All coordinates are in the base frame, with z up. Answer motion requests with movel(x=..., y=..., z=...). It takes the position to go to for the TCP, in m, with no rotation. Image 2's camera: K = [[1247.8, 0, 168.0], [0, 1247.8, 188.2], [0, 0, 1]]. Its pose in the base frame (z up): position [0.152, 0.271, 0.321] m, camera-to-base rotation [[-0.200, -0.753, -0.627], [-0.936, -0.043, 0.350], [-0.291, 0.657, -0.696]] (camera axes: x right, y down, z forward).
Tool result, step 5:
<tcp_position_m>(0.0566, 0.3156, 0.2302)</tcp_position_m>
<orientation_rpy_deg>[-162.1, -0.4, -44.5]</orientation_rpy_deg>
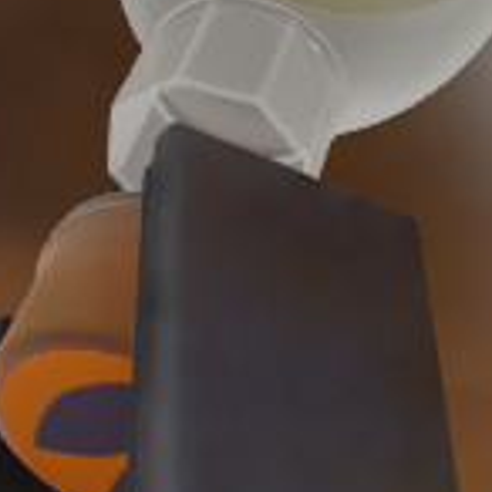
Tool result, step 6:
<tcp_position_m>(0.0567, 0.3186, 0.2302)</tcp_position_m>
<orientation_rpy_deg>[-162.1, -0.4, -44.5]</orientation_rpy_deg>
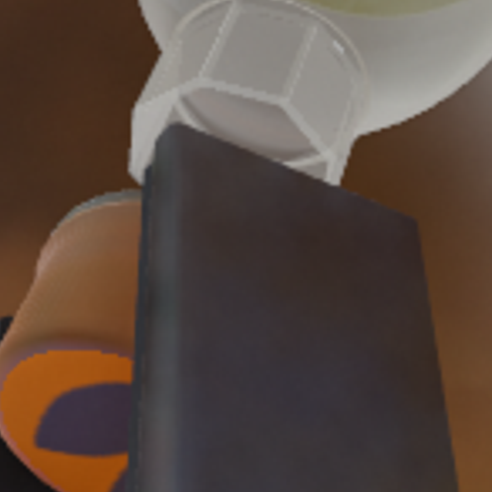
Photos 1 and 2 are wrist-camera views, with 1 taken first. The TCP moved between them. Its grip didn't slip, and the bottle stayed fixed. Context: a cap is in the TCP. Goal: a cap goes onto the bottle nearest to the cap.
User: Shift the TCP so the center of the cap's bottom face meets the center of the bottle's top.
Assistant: movel(x=0.0555, y=0.3204, z=0.2054)

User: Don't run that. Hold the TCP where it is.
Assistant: movel(x=0.0567, y=0.3186, z=0.2302)
